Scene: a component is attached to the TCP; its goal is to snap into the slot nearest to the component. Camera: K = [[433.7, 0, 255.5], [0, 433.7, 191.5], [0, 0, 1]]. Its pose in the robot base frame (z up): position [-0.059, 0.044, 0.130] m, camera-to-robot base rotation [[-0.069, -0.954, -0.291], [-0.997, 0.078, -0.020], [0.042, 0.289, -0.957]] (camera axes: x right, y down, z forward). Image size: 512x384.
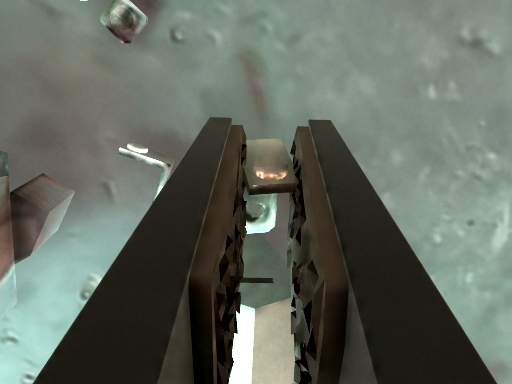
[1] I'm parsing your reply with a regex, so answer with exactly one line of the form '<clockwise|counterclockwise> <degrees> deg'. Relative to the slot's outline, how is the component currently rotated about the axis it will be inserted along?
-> counterclockwise 9.3 deg
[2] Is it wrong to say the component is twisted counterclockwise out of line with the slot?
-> No
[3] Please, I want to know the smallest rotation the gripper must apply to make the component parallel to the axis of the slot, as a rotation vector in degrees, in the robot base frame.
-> [2, 19, 0]
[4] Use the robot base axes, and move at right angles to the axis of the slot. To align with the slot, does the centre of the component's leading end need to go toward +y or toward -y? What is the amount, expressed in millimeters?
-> -y, 0.6 mm
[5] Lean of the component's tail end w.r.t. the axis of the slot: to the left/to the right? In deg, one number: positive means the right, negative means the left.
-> +1.0
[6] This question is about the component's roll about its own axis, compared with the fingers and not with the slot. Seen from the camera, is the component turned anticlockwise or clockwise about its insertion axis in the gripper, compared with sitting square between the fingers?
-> Anticlockwise
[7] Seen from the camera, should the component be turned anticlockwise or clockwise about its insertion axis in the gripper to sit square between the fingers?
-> Clockwise
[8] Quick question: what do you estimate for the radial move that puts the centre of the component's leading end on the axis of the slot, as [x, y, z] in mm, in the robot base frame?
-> [-0.1, -0.6, -3.3]
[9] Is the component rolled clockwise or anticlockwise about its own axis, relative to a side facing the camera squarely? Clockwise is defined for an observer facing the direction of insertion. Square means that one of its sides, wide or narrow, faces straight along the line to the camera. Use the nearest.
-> Anticlockwise
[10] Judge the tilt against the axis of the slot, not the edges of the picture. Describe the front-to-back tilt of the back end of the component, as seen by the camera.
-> Leaning toward the camera
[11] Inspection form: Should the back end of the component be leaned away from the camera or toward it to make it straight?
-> The back end should be leaned 19.6° away from the camera.
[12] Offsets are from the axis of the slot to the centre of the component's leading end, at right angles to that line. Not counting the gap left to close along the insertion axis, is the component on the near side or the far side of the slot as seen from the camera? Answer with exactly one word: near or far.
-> near
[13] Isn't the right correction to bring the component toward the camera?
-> No
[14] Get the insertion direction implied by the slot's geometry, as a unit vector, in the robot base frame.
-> [-0.99, 0.11, 0.00]
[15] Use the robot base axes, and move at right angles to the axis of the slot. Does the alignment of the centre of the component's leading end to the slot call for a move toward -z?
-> Yes
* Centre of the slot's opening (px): (252, 280)
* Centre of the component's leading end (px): (253, 230)
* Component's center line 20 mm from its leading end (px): (258, 151)
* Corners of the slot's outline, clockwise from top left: (232, 277), (272, 278), (273, 283), (232, 282)
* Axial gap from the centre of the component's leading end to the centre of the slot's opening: 13.9 mm
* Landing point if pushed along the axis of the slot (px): (250, 287)
